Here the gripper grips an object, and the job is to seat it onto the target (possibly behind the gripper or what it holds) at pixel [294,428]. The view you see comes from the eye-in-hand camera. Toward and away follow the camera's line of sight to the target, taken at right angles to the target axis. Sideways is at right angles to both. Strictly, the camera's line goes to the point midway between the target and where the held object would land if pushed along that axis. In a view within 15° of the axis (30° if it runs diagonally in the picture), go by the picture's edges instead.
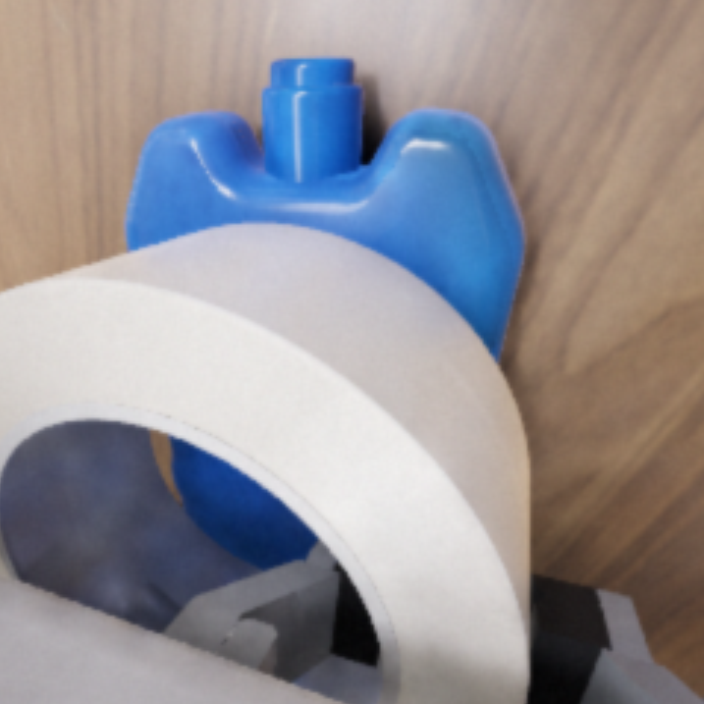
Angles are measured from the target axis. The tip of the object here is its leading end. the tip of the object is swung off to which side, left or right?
right
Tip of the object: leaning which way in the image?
Right
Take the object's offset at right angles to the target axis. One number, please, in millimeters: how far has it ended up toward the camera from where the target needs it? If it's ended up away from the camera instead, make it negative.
-9.4 mm
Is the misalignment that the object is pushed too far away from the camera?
Yes
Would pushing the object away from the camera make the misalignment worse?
Yes
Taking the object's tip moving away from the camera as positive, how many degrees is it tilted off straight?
2.6°
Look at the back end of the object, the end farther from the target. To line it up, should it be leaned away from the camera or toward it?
Away
